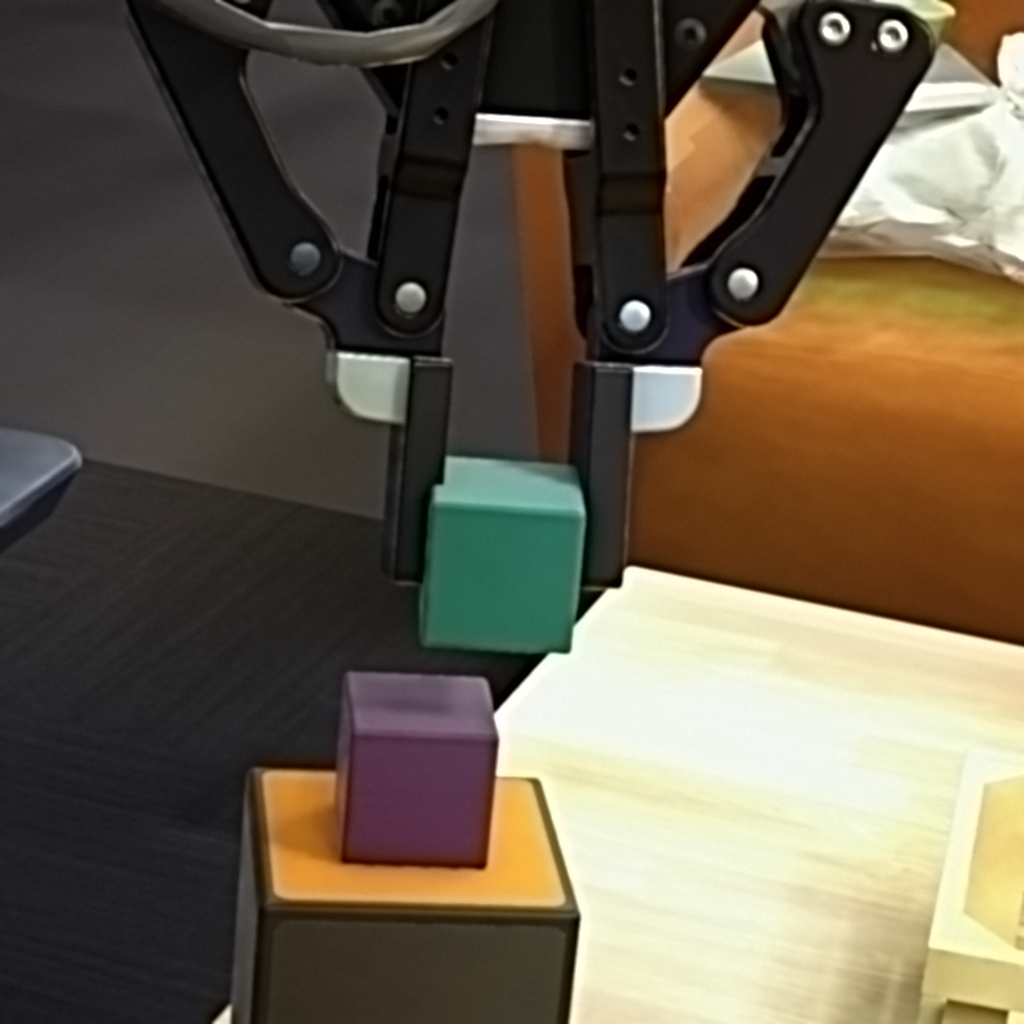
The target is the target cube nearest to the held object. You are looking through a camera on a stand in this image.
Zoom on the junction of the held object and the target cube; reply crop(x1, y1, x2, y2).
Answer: crop(300, 330, 860, 890)
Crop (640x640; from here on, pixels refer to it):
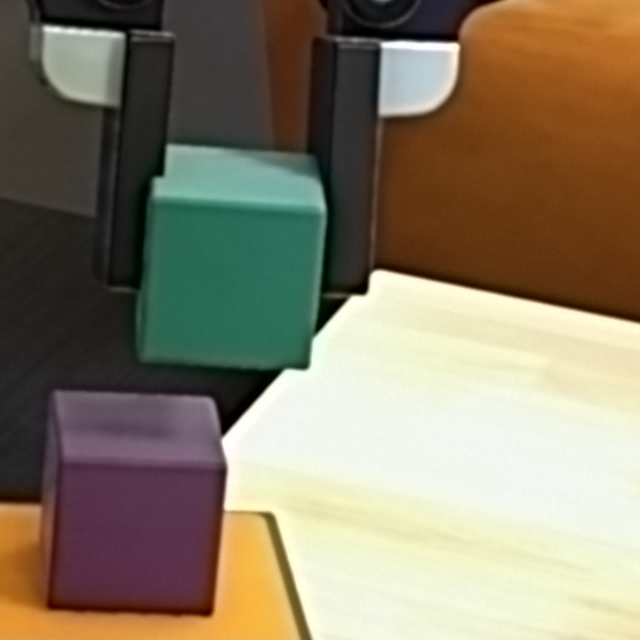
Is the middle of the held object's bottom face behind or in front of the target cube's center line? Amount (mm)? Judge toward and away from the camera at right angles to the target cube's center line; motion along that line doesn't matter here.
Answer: In front, 1.8 mm
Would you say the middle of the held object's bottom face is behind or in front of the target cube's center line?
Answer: In front
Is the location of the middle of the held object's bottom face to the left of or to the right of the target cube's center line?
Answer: Right
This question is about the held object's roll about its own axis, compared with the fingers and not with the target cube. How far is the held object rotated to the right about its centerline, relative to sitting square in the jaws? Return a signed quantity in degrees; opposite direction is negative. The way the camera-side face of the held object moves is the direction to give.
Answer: -5
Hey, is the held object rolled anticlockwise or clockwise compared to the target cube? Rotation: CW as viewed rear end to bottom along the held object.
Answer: Clockwise
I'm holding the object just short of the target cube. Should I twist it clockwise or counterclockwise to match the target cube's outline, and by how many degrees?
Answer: Counterclockwise, 4 degrees.
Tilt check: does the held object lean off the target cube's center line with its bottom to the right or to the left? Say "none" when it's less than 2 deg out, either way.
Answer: none
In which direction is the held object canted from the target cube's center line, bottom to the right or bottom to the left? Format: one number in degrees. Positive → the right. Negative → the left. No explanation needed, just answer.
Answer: 1
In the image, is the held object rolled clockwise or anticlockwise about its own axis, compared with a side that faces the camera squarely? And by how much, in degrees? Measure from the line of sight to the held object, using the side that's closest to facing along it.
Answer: Anticlockwise, 3 deg
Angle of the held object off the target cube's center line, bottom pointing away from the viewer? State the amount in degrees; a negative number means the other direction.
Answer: -1
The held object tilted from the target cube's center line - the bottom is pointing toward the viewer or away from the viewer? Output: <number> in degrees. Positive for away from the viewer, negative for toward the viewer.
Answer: -1
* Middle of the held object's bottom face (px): [221, 336]
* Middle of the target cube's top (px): [138, 426]
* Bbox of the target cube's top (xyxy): [49, 388, 231, 465]
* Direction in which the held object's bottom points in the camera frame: [-0.08, 0.94, 0.32]
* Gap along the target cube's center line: 16.3 mm
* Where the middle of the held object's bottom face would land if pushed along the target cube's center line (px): [211, 438]
